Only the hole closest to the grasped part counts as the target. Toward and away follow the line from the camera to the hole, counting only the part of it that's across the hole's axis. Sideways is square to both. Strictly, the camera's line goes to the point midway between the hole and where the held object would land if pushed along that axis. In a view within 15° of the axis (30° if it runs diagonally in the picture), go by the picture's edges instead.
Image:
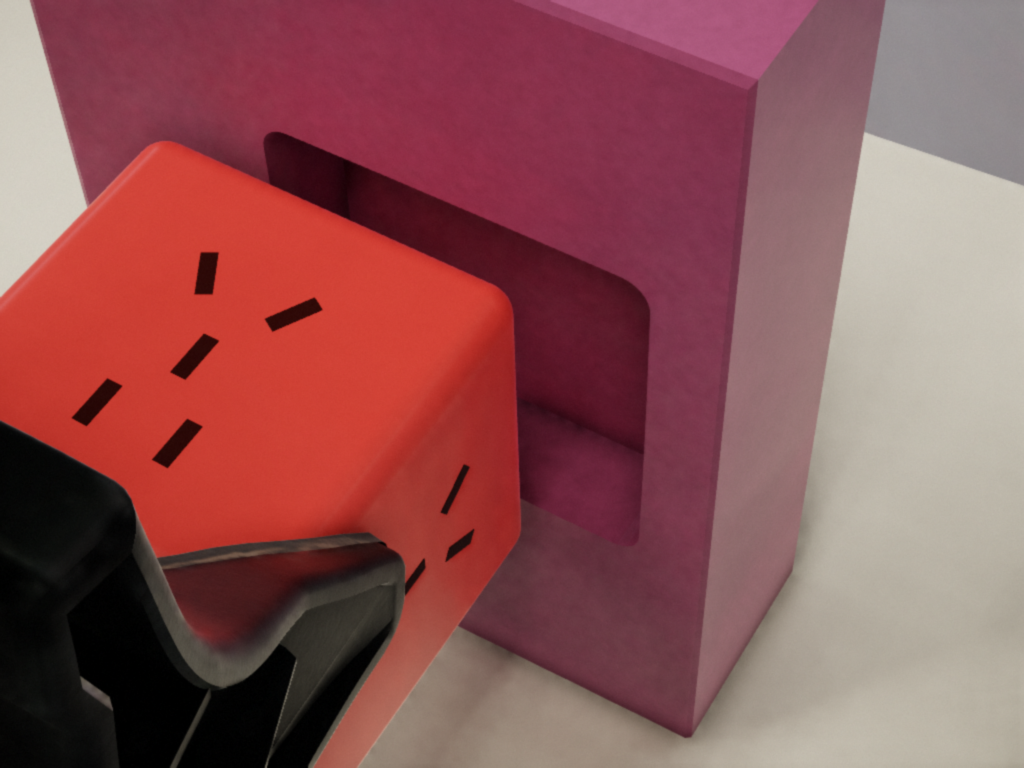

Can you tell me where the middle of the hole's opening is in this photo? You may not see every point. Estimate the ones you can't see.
(458, 348)
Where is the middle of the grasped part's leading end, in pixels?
(353, 335)
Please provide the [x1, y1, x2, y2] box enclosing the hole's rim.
[259, 122, 652, 555]
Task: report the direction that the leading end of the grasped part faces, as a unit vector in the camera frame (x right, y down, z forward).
[0.52, -0.69, 0.51]
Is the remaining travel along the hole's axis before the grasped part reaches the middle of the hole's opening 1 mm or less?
no
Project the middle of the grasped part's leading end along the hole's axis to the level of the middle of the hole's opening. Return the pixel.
(369, 316)
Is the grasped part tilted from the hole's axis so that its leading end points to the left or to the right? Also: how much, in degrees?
left, 1°
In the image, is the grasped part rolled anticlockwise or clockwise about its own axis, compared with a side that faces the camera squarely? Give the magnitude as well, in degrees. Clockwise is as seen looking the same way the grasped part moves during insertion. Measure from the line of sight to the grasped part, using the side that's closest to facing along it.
anticlockwise, 28°
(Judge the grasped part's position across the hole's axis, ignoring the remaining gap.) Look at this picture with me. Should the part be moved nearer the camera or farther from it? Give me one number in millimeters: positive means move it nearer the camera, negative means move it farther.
+8.9 mm
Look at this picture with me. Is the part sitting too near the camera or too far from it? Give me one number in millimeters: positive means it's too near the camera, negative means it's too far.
-8.9 mm
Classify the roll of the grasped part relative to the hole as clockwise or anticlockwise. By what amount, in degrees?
clockwise, 1°
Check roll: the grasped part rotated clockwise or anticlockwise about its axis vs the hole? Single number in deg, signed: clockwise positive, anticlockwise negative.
1
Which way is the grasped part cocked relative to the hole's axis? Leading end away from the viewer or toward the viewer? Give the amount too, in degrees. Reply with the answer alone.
toward, 1°
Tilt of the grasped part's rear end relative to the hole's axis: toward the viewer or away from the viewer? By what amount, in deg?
away, 1°
